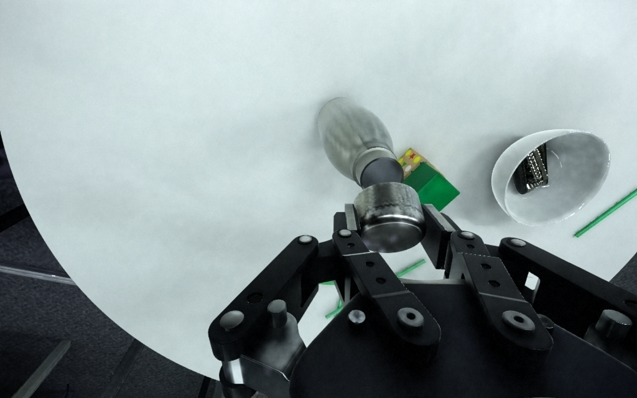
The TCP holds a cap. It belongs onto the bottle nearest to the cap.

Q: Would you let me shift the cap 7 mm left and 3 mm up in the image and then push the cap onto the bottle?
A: Not yet. That move goes the wrong way. Swing the cap's tail end 5.1 degrees right and 24.2 degrees up in the image, pivoting on its leading end. Shift the cap 7 mm right and 3 mm up in the image. Then push it straight on.
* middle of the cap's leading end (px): (384, 202)
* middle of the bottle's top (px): (382, 178)
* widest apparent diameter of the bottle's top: 46 px
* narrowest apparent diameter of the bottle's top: 39 px
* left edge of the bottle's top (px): (359, 178)
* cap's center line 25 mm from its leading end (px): (390, 236)
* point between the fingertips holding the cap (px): (383, 218)
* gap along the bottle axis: 32 mm
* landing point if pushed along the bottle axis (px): (372, 182)
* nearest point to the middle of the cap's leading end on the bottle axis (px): (396, 197)
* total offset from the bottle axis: 7 mm
